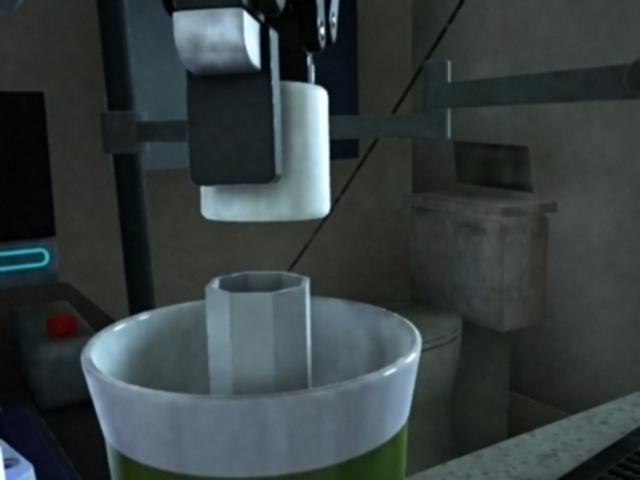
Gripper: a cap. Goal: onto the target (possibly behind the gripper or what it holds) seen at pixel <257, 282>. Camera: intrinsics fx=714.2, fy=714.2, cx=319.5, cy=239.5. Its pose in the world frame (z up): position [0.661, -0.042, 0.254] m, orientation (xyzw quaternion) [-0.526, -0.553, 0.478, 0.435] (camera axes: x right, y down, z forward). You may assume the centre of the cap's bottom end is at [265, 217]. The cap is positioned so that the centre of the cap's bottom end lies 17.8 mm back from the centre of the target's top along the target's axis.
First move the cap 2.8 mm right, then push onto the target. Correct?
No. That move goes the wrong way. Tilt the cap's top 4° closer to the camera, pivoting on its lower end. Shift the cap 2.8 mm left. Then slide it straight on.
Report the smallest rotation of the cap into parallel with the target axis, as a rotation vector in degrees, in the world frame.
[0, 4, 0]
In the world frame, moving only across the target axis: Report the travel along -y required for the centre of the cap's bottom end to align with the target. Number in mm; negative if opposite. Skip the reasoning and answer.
+2.9
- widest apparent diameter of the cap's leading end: 127 px
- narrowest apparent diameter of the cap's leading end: 8 px
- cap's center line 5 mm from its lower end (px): [265, 198]
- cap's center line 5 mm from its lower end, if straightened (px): [265, 198]
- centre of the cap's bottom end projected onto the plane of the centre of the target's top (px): [268, 282]
